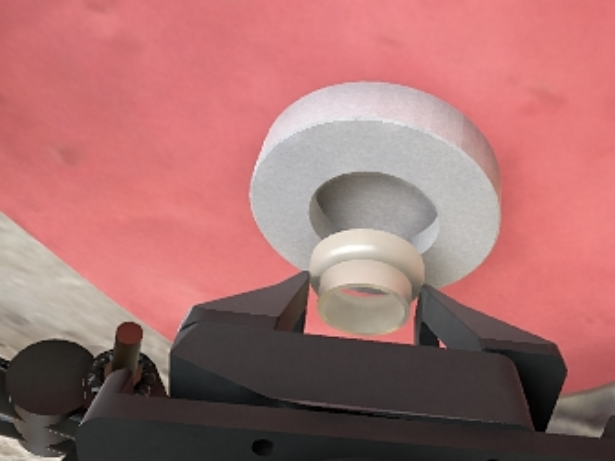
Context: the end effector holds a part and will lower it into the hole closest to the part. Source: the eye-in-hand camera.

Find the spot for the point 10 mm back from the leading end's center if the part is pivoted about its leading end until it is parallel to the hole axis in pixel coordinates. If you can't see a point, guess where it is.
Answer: [363, 290]

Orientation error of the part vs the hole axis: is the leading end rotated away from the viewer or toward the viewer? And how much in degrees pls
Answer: 0.5° toward

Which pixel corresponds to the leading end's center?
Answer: [367, 266]

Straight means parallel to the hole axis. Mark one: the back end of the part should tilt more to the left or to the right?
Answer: left

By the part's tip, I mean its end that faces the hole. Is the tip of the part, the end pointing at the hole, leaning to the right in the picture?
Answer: No

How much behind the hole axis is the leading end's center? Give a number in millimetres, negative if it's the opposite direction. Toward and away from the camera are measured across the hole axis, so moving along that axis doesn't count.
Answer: 13

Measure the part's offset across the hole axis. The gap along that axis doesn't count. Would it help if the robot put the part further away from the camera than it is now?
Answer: No

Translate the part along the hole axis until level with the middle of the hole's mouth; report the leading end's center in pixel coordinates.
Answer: [370, 247]

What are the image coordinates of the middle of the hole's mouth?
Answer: [373, 221]

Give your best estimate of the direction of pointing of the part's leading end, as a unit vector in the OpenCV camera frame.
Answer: [0.04, -0.82, 0.58]

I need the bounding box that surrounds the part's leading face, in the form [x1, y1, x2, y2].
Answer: [311, 229, 423, 299]

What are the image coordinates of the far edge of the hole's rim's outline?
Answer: [366, 262]
